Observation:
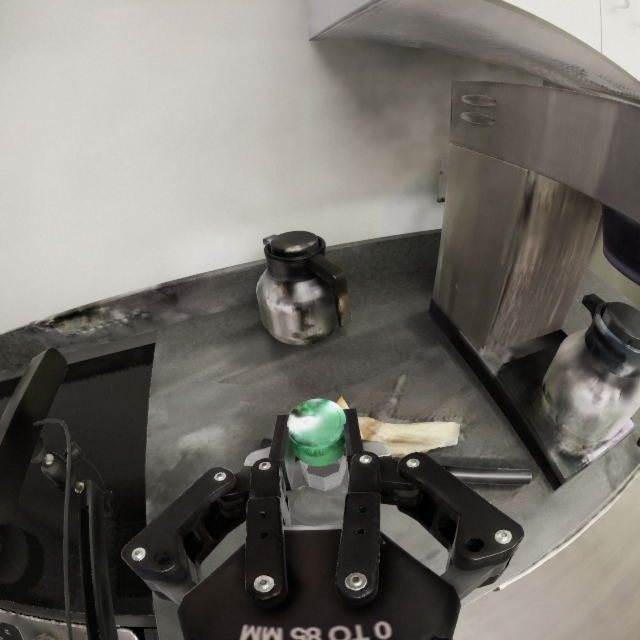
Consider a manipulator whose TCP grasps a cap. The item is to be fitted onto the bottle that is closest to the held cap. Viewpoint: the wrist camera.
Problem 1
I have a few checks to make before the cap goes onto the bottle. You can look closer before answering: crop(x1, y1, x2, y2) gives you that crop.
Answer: crop(260, 410, 360, 510)
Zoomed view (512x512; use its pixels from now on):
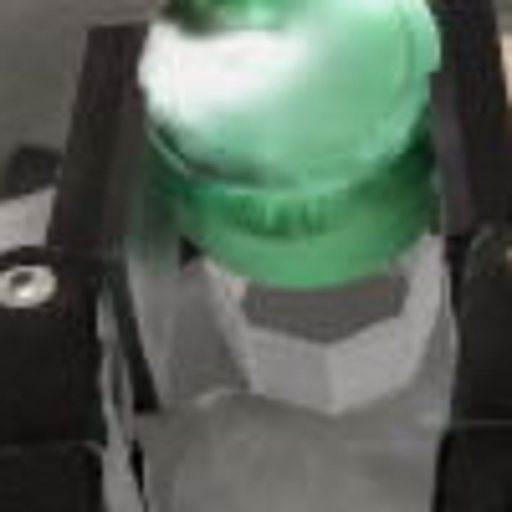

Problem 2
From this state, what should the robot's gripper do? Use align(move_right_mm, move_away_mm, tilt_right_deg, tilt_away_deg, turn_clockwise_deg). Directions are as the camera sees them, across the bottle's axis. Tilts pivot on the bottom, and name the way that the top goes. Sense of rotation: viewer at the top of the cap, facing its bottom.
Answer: align(0.3, -6.0, 3, -1, 0)

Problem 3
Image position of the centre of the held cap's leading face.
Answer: (308, 164)

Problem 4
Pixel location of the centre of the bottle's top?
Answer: (321, 255)

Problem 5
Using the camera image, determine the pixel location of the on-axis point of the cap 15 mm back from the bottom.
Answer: (291, 86)

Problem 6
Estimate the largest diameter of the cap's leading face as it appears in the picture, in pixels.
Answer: 289 px

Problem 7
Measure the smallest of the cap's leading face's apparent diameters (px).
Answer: 240 px

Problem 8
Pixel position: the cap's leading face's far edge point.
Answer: (296, 49)

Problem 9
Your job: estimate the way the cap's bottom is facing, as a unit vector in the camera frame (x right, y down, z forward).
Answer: [0.11, 0.79, 0.60]

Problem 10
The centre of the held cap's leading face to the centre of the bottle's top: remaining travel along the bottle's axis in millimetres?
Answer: 9.9 mm

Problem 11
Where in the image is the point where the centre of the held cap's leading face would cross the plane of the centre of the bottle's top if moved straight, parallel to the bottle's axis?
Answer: (313, 209)
